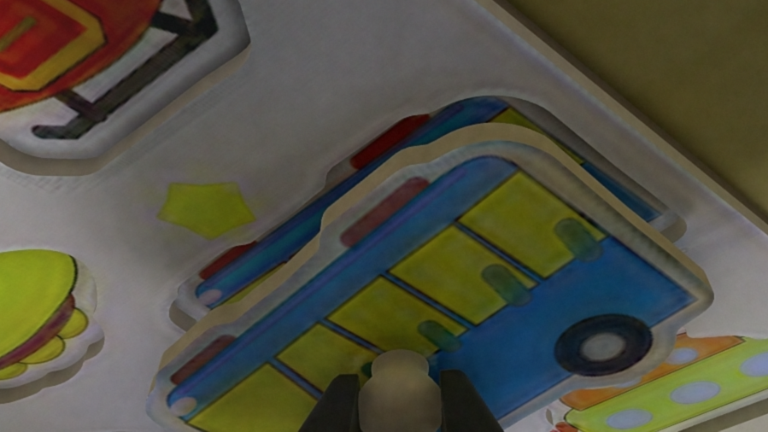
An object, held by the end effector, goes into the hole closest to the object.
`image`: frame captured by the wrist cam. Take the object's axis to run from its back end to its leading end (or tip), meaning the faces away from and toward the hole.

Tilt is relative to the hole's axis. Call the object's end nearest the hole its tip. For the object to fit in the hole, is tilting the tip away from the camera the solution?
No

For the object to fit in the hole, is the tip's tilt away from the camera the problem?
Yes

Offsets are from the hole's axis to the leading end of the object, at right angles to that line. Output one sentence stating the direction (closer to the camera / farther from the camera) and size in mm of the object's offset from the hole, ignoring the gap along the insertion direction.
The object is 3 mm closer to the camera.

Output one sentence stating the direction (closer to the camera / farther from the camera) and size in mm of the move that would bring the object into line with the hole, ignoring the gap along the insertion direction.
Move it 3 mm farther from the camera.

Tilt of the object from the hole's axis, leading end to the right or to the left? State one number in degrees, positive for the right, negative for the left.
0.2

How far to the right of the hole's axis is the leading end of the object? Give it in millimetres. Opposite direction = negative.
0
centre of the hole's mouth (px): (402, 287)
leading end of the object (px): (403, 353)
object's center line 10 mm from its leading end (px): (404, 415)
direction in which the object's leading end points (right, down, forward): [-0.05, -0.59, 0.81]
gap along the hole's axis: 13 mm
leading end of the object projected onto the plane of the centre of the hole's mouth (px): (402, 278)
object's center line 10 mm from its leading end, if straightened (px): (404, 421)
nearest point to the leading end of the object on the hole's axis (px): (403, 362)
